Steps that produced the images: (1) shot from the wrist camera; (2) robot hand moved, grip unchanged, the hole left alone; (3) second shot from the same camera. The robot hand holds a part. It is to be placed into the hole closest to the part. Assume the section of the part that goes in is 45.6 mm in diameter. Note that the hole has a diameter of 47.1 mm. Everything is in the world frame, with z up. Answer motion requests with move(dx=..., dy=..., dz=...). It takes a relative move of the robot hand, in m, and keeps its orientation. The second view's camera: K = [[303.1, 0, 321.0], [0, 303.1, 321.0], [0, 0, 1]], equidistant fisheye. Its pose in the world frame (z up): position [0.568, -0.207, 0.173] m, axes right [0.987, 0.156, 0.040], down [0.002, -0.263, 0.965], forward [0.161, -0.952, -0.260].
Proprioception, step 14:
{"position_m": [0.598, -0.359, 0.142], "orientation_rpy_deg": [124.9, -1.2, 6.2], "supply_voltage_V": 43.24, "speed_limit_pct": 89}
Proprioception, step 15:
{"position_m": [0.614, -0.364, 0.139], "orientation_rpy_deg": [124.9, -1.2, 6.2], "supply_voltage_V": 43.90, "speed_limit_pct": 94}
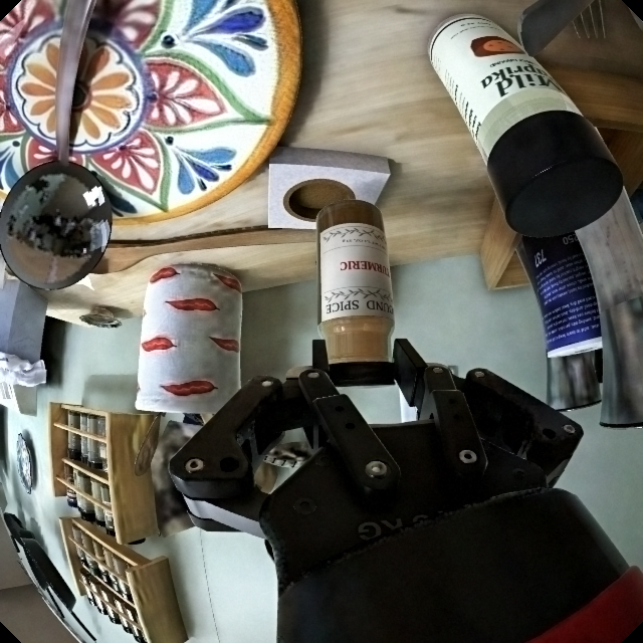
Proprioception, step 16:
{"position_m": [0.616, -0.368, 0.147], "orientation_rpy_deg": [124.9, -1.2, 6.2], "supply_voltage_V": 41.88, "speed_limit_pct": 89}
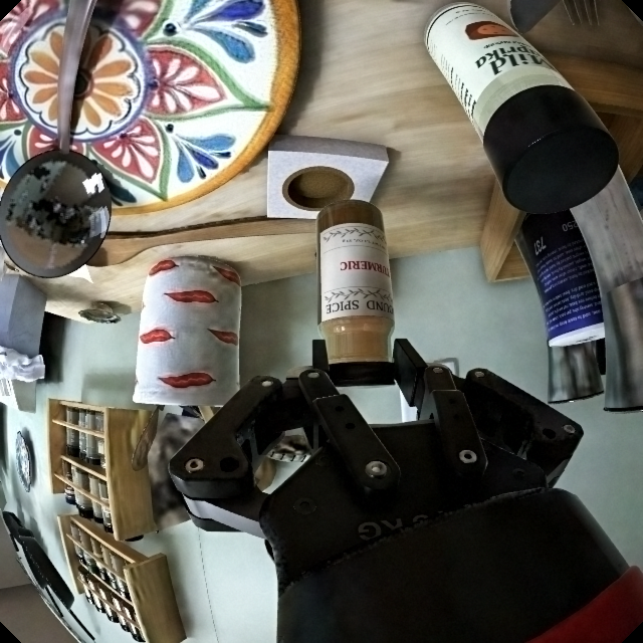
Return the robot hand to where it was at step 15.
move(dx=-0.002, dy=0.004, dz=-0.008)

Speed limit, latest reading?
89%
